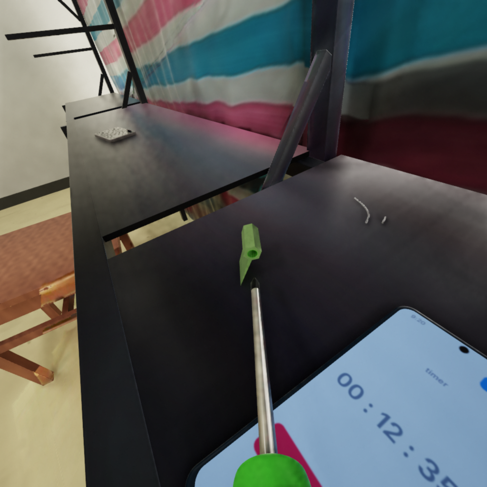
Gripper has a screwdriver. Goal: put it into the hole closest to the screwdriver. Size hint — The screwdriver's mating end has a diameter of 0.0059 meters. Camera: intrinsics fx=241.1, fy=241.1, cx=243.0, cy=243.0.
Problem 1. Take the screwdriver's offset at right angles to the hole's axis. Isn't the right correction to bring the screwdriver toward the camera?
Yes
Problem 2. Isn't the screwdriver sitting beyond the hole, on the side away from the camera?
Yes
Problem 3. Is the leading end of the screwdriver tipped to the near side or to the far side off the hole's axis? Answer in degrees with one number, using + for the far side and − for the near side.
+15
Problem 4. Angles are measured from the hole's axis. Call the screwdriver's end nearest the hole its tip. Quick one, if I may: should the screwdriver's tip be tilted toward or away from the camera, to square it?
Toward
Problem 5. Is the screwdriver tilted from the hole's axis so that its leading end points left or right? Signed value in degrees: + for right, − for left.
+1
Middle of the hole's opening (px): (252, 253)
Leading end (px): (254, 278)
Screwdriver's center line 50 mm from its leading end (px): (258, 329)
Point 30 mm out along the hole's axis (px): (255, 283)
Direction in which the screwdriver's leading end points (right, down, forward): [0.00, -0.41, 0.91]
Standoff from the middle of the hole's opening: 2.0 cm
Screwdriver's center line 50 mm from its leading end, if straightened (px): (261, 345)
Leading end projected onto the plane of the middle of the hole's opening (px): (252, 259)
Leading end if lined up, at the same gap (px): (254, 272)
